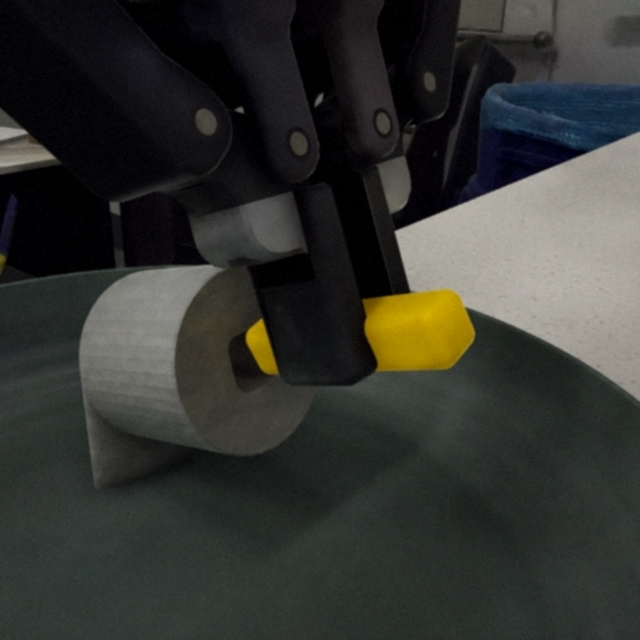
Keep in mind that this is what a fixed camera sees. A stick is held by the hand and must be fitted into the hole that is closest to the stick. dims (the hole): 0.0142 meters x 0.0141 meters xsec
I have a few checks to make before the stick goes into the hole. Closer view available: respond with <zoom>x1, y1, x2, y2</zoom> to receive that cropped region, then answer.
<zoom>100, 220, 410, 530</zoom>
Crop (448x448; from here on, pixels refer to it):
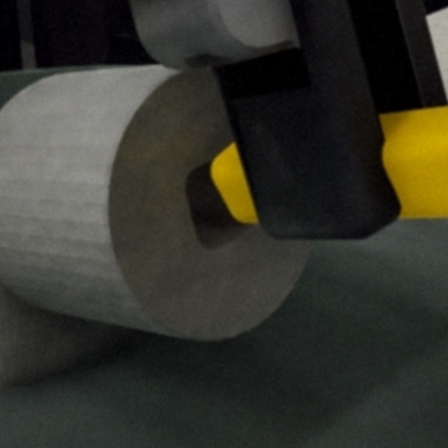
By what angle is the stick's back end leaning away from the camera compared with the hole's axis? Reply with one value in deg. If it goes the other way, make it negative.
-2
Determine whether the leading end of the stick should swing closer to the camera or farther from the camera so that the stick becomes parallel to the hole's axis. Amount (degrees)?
2° closer
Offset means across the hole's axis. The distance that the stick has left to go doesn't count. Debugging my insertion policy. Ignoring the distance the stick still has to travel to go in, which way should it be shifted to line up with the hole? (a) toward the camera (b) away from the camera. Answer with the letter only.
b
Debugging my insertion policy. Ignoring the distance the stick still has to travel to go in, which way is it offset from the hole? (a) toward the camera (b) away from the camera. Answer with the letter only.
a
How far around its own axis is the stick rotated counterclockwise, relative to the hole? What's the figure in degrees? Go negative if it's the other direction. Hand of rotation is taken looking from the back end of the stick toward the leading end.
14
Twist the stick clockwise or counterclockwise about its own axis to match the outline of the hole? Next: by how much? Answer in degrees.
14° clockwise
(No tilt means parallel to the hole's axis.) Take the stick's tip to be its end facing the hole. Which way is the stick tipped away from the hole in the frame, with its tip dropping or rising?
dropping
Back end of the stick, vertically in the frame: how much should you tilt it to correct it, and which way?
4°, down
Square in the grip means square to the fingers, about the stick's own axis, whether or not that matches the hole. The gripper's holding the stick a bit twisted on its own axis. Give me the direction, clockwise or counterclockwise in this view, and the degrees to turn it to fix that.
Clockwise, 14°
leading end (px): (239, 177)
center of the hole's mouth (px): (223, 200)
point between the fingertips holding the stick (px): (363, 209)
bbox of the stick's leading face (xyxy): [199, 128, 276, 227]
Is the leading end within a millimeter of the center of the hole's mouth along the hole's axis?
no
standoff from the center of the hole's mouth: 7.6 mm
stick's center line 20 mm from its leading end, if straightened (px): (331, 180)
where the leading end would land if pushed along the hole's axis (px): (208, 176)
